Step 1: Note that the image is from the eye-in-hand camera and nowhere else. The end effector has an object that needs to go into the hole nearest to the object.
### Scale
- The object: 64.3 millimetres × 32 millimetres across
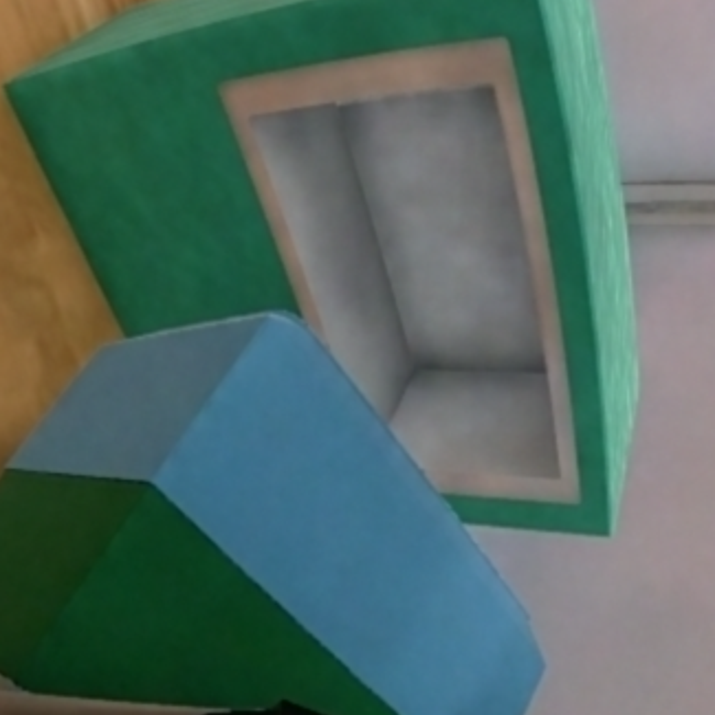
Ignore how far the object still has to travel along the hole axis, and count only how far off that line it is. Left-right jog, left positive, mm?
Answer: 2.6 mm
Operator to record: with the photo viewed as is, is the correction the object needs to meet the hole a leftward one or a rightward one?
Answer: Leftward
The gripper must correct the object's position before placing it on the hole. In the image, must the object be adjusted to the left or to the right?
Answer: To the left
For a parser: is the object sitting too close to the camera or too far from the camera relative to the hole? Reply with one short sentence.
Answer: It is too far from the camera.
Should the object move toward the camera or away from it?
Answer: toward
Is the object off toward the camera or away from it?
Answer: away
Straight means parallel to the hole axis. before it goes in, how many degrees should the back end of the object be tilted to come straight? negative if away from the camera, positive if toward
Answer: +13°
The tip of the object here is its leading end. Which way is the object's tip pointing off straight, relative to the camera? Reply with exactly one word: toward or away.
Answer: toward
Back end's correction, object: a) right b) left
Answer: a
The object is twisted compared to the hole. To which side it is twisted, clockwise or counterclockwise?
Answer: Counterclockwise
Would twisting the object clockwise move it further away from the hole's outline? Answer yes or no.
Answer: No
